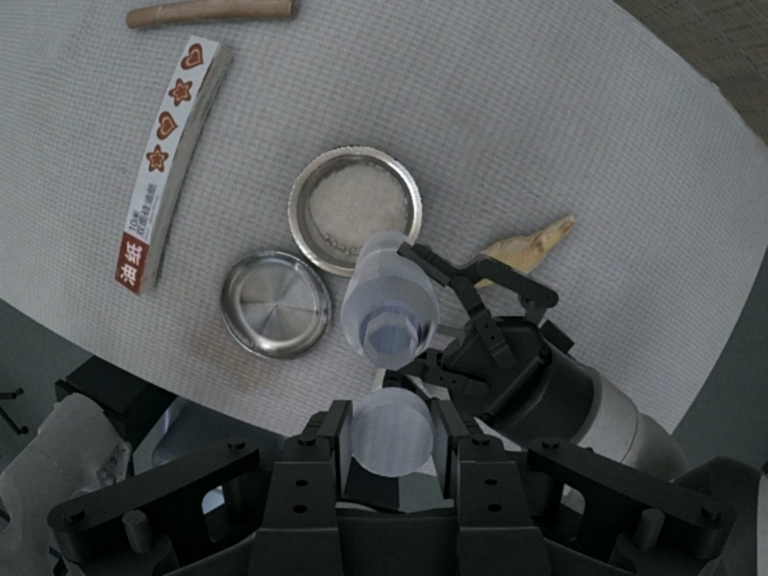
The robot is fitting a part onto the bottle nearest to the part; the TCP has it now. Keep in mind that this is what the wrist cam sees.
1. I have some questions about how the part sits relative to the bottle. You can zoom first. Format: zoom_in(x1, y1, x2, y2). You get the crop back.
zoom_in(240, 260, 480, 500)
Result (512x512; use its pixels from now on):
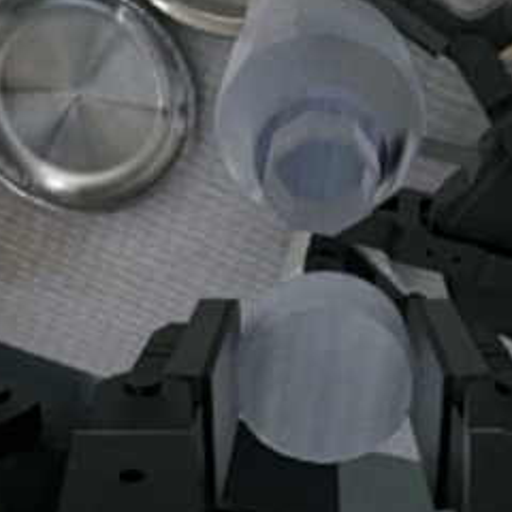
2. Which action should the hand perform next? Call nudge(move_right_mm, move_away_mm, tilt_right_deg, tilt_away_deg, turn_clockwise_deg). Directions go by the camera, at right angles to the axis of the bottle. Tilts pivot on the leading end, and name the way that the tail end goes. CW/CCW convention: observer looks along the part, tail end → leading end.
nudge(0.4, -15.3, 0, 17, 0)
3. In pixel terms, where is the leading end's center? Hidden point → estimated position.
(324, 350)
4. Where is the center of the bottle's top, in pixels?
(321, 186)
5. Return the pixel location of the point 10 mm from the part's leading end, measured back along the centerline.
(324, 371)
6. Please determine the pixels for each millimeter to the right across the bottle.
4.6
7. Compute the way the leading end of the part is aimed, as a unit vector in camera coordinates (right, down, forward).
[0.02, -0.02, 1.00]
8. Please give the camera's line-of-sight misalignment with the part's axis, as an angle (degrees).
22°
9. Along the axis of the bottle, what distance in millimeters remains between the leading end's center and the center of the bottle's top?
38 mm
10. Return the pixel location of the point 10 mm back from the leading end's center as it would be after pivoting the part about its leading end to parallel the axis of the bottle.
(325, 385)
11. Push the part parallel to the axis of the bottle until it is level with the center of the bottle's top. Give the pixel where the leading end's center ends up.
(321, 245)
